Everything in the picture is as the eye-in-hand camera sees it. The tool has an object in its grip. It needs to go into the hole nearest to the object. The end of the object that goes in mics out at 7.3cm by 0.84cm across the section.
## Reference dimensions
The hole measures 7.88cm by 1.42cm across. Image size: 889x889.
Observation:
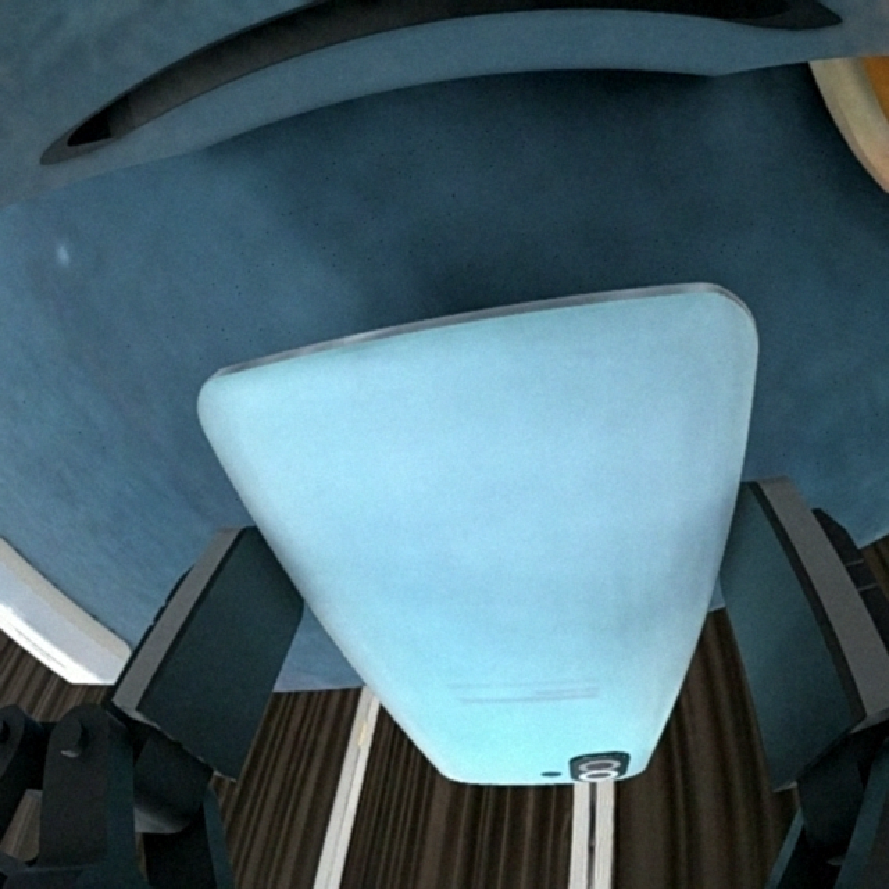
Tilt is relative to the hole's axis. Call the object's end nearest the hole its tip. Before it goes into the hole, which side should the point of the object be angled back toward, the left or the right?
It should be angled back toward the right.

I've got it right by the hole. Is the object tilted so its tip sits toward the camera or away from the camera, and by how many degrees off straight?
Tip away from the camera, 5°
